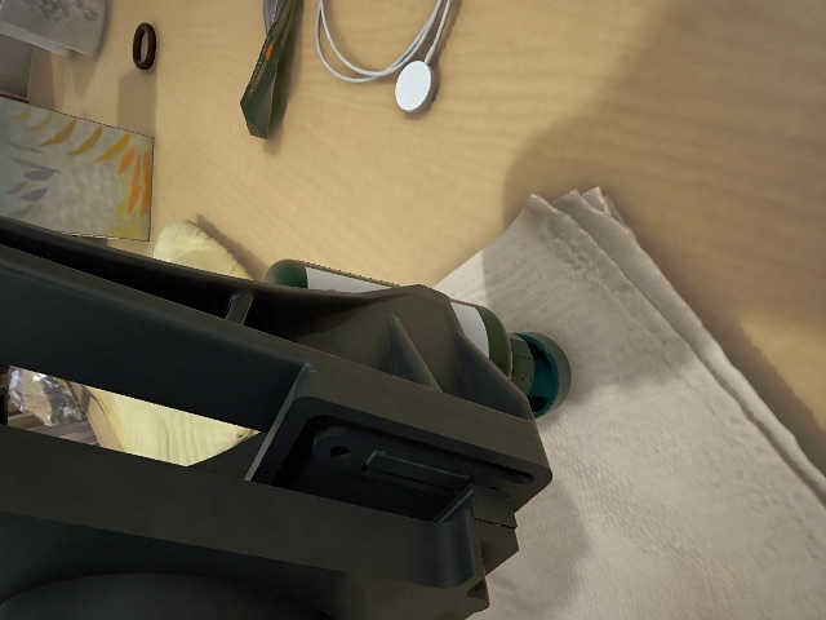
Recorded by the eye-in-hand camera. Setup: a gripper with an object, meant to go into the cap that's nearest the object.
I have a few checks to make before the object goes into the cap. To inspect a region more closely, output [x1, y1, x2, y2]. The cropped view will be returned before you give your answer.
[450, 310, 600, 460]
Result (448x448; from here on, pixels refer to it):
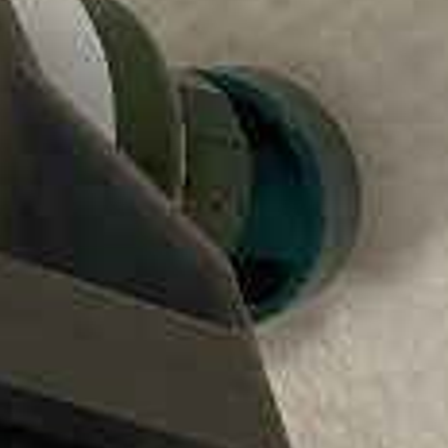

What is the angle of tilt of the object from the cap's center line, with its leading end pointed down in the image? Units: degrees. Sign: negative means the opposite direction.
17

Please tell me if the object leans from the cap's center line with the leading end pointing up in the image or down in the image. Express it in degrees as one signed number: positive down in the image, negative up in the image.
17

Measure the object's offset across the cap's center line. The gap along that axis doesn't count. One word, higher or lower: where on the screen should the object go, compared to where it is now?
lower

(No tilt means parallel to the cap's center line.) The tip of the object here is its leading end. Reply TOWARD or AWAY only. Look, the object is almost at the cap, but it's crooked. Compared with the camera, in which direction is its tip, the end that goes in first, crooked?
TOWARD

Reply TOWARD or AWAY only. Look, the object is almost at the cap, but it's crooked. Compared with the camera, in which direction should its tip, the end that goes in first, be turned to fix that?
AWAY
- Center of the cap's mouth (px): [194, 200]
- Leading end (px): [166, 186]
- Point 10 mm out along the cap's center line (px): [162, 209]
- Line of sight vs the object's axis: 49 degrees
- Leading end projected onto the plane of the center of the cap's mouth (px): [194, 179]
